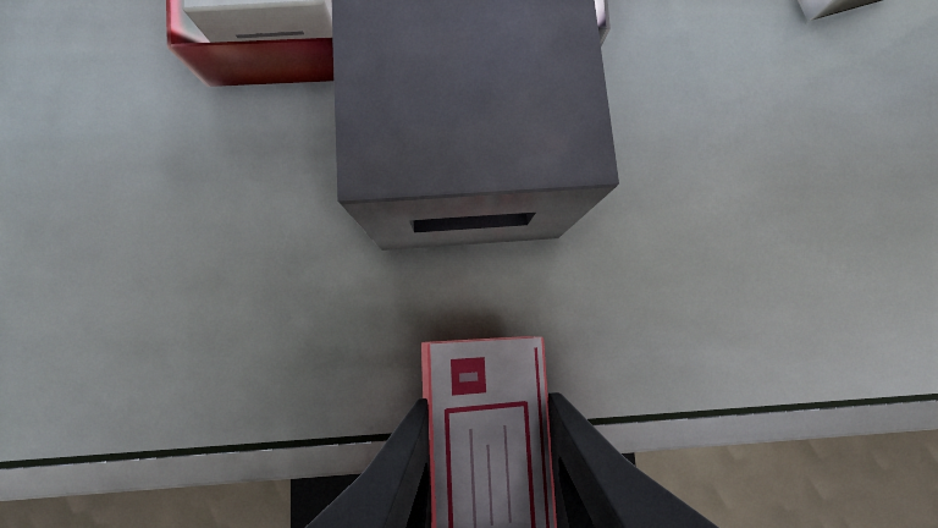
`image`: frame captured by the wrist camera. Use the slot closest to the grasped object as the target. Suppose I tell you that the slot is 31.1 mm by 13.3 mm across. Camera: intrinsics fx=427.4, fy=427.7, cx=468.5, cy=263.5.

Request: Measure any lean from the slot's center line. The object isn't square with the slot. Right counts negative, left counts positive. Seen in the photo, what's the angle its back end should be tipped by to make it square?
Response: -2°

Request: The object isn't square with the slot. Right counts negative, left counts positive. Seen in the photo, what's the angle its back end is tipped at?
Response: 2°

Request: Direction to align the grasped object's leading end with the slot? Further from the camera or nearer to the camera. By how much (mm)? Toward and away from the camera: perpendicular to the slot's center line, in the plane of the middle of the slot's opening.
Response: 6 mm nearer

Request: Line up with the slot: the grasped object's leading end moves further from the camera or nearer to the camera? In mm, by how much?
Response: 6 mm nearer

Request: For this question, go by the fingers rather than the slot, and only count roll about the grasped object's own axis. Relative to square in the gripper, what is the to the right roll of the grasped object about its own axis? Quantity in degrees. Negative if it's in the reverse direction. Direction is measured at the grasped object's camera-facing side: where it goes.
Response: 15

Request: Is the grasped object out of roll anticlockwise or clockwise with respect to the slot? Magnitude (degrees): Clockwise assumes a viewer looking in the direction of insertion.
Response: 11° clockwise

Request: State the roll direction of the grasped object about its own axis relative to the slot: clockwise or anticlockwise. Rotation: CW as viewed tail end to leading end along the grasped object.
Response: clockwise

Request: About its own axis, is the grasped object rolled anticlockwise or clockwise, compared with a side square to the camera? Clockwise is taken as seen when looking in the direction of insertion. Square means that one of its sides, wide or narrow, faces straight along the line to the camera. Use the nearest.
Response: clockwise

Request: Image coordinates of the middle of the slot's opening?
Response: (472, 222)

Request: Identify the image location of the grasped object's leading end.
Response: (481, 339)

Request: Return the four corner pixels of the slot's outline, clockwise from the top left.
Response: (408, 220), (536, 212), (527, 225), (414, 232)

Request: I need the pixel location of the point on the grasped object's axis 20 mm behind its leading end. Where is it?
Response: (485, 419)

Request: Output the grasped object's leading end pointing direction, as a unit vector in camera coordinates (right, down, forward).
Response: [-0.05, -0.99, 0.14]

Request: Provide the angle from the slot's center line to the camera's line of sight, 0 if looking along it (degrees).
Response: 76

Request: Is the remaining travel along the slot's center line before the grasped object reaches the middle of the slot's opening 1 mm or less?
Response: no

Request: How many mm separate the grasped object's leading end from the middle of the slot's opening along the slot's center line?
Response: 30 mm

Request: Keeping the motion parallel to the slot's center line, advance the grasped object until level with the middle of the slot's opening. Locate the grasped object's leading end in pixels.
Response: (472, 228)

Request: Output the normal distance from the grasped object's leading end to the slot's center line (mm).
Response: 6
